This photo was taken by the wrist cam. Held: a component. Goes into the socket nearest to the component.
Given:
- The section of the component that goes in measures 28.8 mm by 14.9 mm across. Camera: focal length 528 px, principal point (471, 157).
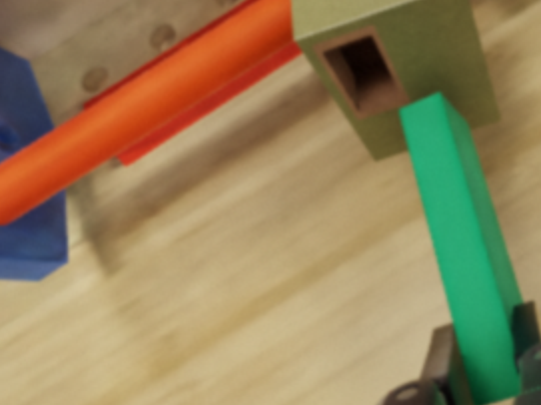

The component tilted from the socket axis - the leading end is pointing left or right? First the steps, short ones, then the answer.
Leading end at (435, 116)
50 mm back along its center line: (475, 257)
If it were straight, that would be at (469, 245)
The difference has a component of 5.5 px right
At about 3.39 px/mm, that's 5.5 / 3.39 = 1.6 mm
Its tail end leans asin(1.6 / 50) = 2° that way, so its leading end points left
Final answer: Left
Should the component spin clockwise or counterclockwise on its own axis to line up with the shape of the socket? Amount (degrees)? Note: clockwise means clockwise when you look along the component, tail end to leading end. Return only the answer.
10° clockwise
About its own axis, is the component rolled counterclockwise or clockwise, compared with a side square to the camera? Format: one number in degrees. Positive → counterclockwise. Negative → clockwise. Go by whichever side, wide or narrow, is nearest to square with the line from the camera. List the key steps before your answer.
Across its leading end, its midline runs from (415, 124) to (454, 108)
Square to the camera, that would run from (413, 122) to (456, 110)
So it's rolled about 15° counterclockwise
Final answer: +15
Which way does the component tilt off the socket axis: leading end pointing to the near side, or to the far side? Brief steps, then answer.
If it were straight, the component would be seen about 49° from end-on
It's seen about 63° from end-on
Its tail end leans 63 - 49 = 14° to the far side, so its leading end points to the near side
Final answer: Near side
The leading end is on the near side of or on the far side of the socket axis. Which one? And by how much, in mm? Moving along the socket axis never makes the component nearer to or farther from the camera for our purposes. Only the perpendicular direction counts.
16.3 mm to the far side
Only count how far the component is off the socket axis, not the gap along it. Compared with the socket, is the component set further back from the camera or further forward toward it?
Further back
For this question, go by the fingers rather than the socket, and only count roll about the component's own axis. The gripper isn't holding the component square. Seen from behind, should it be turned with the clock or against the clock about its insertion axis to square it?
It should be turned with the clock.
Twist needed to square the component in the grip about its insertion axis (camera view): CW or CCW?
CW
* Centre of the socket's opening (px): (365, 76)
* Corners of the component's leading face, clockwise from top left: (397, 109), (439, 91), (468, 122), (431, 137)
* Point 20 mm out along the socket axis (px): (373, 123)
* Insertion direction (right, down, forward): [-0.24, -0.78, 0.58]
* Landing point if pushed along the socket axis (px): (430, 99)
